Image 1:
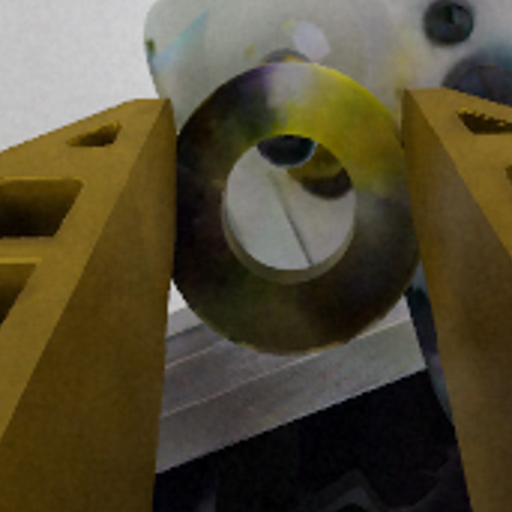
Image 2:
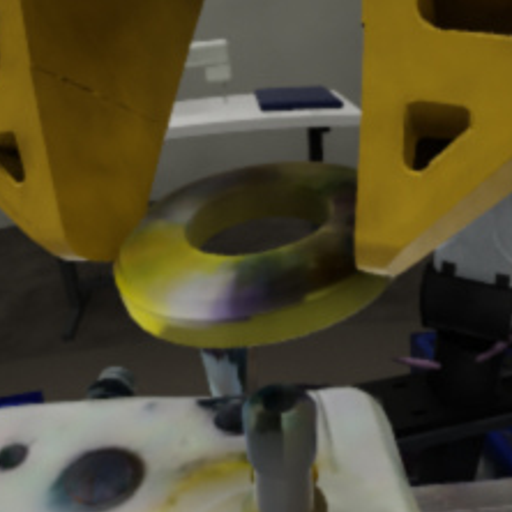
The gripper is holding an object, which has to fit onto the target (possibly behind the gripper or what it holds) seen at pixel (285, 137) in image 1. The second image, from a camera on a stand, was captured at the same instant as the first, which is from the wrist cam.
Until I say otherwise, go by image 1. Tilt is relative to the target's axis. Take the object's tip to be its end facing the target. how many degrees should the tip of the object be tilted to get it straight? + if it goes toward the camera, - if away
+11°
